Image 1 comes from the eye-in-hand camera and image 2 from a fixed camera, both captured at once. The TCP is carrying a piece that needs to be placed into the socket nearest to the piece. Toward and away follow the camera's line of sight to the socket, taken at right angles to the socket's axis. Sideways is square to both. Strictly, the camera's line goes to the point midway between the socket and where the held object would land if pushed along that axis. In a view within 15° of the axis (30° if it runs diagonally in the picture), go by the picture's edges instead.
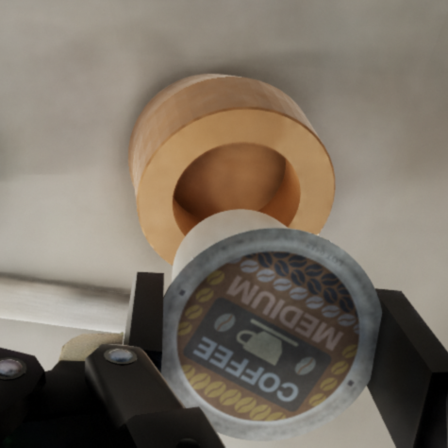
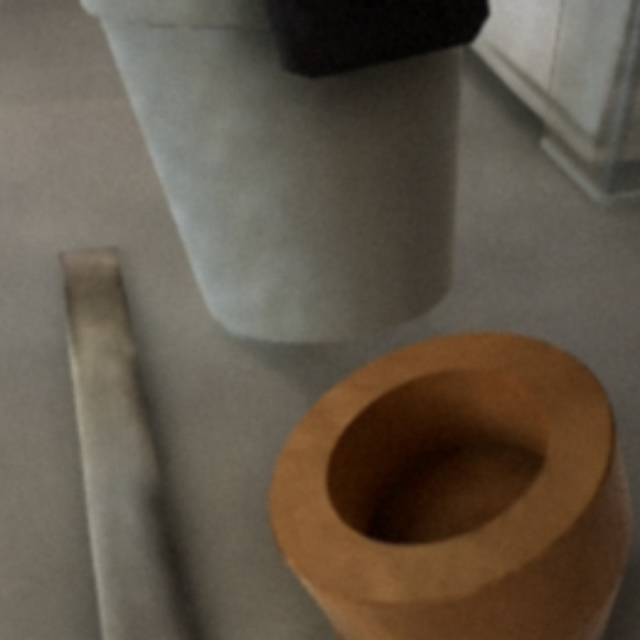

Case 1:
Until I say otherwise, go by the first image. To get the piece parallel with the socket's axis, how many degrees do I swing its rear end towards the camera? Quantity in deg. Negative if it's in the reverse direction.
-16

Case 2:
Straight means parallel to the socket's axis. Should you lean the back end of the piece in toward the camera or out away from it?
away

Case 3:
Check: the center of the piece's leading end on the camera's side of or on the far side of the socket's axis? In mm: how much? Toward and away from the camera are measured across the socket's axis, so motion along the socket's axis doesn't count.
far side, 1 mm

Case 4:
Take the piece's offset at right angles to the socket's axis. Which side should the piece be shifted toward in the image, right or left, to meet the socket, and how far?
Right, 6 mm

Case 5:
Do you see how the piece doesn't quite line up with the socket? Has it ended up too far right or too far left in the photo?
It's ended up too far left.
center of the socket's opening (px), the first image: (236, 200)
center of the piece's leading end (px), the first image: (237, 271)
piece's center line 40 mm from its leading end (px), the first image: (264, 330)
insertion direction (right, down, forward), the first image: [-0.05, -0.52, 0.85]
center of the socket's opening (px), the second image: (435, 449)
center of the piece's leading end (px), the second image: (333, 286)
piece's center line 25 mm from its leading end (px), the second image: (305, 110)
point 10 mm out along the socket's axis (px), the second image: (418, 410)
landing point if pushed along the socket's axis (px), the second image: (407, 442)
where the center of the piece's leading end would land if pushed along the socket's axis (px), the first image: (218, 208)
